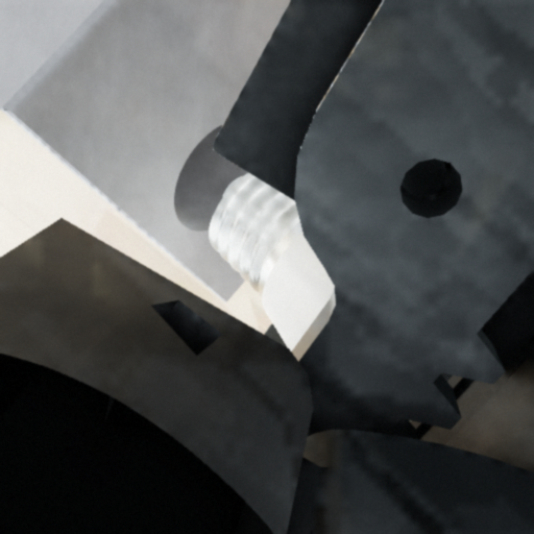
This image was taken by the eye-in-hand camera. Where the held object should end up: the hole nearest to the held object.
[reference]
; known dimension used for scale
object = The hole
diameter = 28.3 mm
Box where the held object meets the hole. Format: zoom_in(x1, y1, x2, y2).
zoom_in(80, 70, 350, 340)
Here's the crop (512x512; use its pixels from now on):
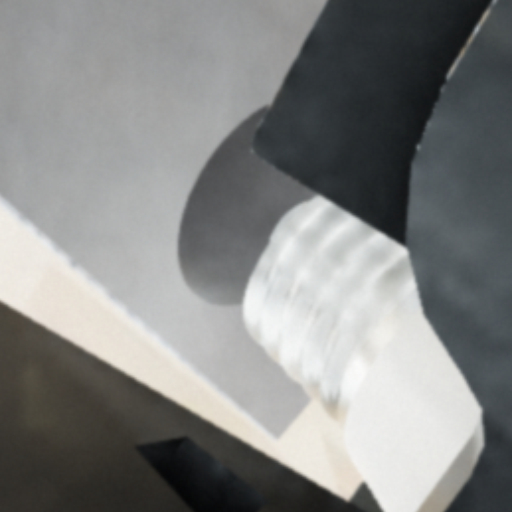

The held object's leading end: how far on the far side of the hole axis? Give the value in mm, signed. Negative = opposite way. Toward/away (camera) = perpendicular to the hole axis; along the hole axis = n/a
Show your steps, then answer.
Leading end at (291, 225), hole at (270, 204)
Gap along the axis ≈ 1.0 mm
Pushed straight in, it lands at (285, 221)
Its miss has a component of 21.9 px away from the camera
Scale that way ≈ 4.75 px/mm
Offset = 21.9 / 4.75 = 4.6 mm
Answer: 4.6

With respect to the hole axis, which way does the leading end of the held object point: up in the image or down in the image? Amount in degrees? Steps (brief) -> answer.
Leading end at (291, 225)
20 mm back along its center line: (399, 323)
If it were straight, that would be at (409, 308)
The difference has a component of 18.3 px down in the image
At about 8.69 px/mm, that's 18.3 / 8.69 = 2.1 mm
Its rear end leans asin(2.1 / 20) = 6° that way, so its leading end points up in the image
Answer: Up, 6 degrees
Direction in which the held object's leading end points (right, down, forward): [-0.65, -0.63, 0.43]
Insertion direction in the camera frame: [-0.71, -0.54, 0.45]
